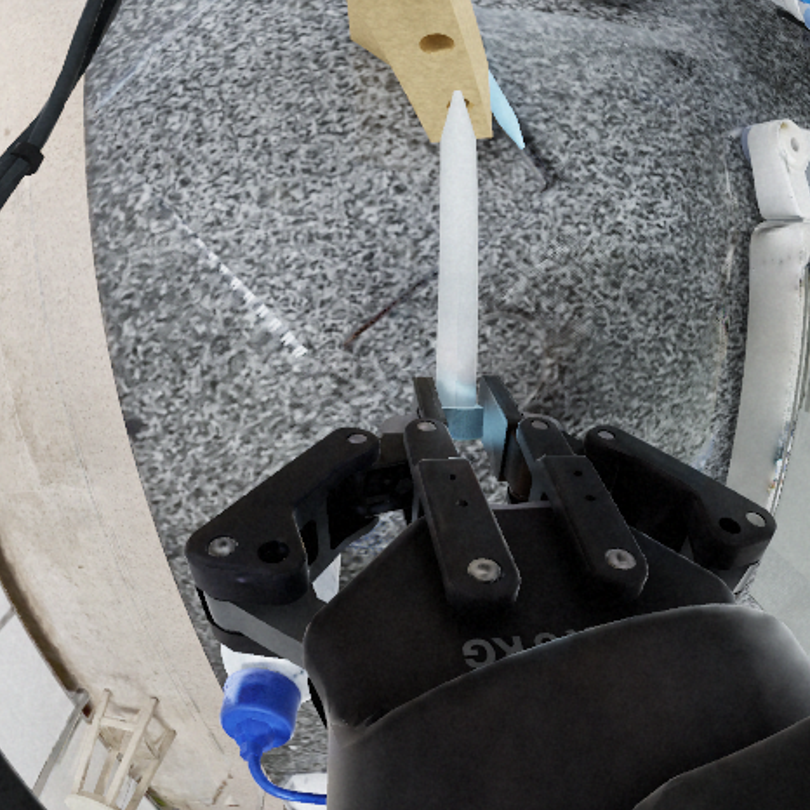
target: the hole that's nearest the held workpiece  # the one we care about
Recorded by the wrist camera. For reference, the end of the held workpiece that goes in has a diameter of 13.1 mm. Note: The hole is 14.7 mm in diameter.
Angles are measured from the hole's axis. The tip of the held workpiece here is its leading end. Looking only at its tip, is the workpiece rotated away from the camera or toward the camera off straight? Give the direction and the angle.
Toward the camera, 6°
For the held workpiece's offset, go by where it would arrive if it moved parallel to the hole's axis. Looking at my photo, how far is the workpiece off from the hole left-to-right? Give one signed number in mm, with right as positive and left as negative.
+7.8 mm
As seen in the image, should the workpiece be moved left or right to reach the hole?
Left
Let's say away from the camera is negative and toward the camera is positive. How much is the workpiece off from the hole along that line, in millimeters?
+2.4 mm
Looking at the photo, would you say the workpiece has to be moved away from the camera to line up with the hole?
Yes
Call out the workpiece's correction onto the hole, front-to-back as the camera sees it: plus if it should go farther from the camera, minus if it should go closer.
+2.4 mm
